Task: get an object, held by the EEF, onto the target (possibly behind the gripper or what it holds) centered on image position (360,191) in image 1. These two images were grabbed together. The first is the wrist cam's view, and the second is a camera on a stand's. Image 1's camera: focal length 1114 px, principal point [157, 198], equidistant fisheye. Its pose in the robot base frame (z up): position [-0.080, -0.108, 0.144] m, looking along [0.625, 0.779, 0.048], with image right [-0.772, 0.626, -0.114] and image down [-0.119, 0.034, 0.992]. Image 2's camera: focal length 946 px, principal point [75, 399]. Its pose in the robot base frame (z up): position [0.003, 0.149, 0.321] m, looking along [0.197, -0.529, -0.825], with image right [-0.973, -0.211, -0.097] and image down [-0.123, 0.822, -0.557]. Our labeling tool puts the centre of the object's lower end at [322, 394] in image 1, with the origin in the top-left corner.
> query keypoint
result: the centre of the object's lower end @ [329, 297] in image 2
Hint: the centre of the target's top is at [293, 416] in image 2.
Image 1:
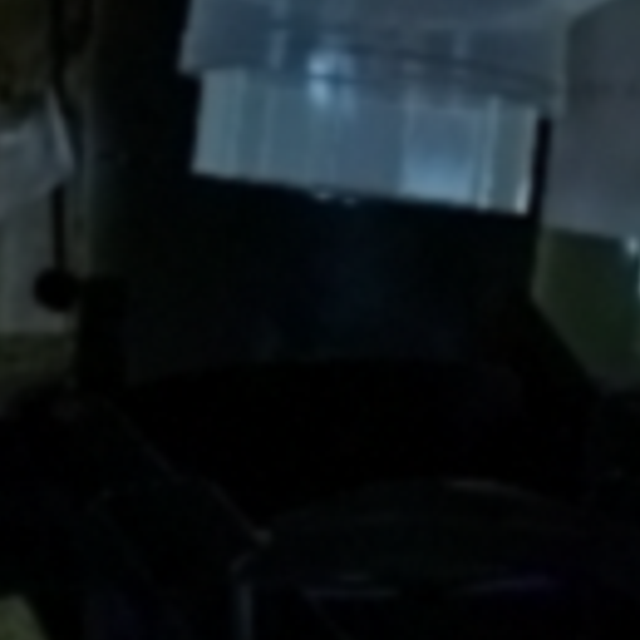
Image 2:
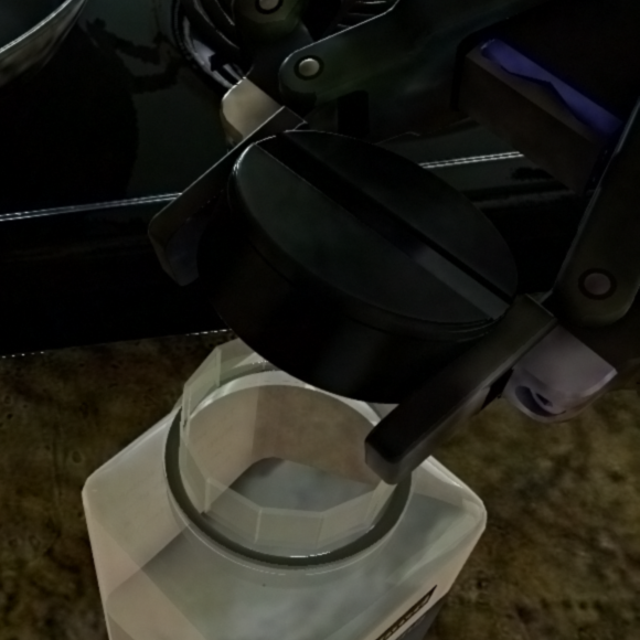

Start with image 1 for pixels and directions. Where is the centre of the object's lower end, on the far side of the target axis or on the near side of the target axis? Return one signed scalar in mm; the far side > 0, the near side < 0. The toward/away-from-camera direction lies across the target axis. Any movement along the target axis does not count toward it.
-10.4
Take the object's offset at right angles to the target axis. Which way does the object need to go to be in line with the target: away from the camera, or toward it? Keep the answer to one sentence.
It needs to go away from the camera.
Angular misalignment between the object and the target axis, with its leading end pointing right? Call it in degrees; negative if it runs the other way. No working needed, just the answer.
-10
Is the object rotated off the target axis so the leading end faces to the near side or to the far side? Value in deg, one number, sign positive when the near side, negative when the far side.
-20
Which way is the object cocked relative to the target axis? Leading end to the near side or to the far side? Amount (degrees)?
20° to the far side
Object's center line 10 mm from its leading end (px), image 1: [324, 466]
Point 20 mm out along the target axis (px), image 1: [343, 328]
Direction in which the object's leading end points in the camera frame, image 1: [0.00, -0.95, 0.32]
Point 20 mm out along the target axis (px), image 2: [302, 360]
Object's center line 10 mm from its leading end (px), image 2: [354, 258]
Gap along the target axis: 28.0 mm
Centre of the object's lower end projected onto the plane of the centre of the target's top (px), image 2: [313, 380]
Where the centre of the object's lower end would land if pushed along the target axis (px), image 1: [348, 191]
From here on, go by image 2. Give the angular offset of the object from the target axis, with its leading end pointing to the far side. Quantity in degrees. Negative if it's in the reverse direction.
-14
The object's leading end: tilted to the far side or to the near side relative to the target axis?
Near side
